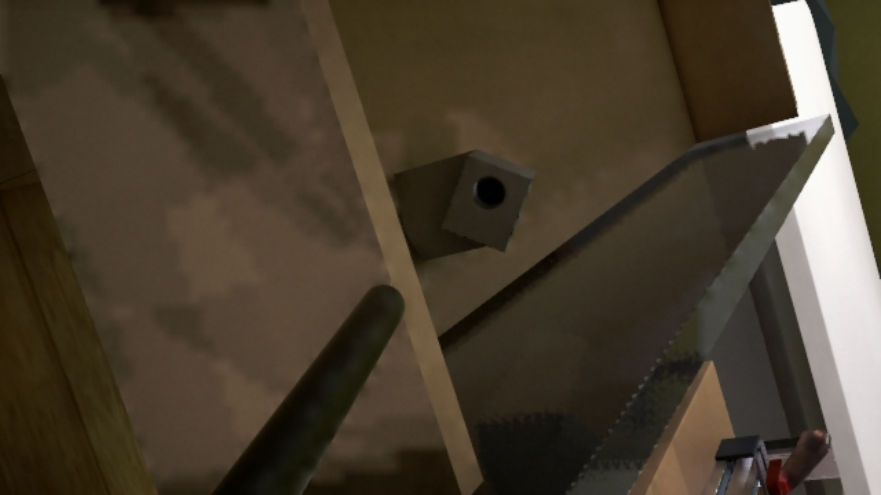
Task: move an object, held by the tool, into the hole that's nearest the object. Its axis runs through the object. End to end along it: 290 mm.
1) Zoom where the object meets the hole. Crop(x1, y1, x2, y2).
crop(280, 170, 530, 420)
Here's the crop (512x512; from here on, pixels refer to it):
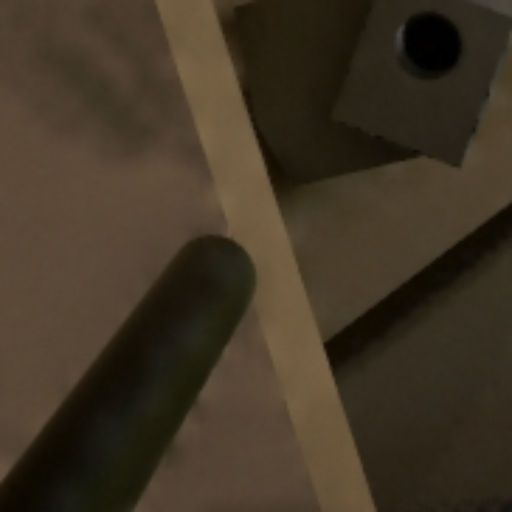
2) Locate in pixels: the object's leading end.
(213, 278)
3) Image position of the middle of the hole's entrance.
(427, 46)
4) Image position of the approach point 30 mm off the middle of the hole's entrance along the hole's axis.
(408, 66)
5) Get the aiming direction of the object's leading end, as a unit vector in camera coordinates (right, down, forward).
[0.12, -0.21, 0.97]
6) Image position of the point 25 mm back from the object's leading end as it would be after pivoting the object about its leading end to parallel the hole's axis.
(153, 342)
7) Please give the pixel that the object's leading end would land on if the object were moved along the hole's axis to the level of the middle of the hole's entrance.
(418, 58)
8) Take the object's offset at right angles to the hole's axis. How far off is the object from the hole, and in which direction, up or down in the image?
2.6 mm down
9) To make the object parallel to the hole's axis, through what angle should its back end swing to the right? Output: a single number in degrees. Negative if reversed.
-3
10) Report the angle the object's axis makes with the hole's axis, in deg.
3
